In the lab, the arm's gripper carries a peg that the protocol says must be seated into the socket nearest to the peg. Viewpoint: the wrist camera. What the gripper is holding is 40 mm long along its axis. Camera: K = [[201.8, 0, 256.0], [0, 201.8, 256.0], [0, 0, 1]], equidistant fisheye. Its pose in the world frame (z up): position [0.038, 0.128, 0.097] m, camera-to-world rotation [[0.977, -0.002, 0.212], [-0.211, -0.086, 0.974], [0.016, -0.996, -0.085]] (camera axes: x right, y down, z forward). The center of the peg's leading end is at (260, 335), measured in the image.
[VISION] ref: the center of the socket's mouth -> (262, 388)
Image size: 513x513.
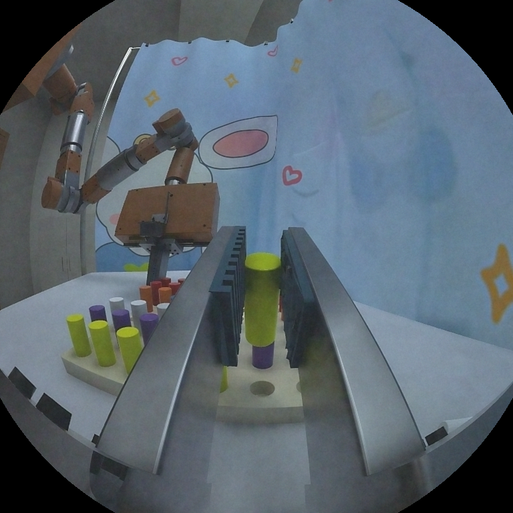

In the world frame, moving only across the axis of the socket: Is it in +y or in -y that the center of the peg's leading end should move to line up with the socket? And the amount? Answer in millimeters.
+y, 2.4 mm
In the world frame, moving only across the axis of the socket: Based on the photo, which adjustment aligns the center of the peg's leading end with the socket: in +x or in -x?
+x
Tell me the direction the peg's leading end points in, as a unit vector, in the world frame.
[0.08, 0.35, -0.93]
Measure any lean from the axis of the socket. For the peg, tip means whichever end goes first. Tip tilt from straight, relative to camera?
21.1° away from the camera.
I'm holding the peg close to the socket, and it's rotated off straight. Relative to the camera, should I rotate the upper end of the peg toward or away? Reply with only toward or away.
away
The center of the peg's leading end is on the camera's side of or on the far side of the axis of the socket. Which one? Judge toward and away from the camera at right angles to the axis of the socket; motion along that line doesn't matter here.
Camera's side
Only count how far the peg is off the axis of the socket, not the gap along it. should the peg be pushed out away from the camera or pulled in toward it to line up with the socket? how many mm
pushed out away from the camera, 3.0 mm
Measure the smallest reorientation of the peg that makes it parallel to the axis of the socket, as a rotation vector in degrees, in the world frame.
[-20, 5, 0]
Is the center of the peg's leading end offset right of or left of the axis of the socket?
Left
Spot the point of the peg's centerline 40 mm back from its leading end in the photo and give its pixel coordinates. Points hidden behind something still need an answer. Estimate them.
(262, 261)
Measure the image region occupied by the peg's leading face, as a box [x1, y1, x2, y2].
[245, 325, 275, 347]
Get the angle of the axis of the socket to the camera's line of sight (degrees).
47.8°
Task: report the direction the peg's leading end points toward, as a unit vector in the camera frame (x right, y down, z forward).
[-0.01, 0.90, 0.44]
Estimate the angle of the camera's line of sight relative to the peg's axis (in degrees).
41.6°
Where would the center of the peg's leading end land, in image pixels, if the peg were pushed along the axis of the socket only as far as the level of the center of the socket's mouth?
(258, 391)
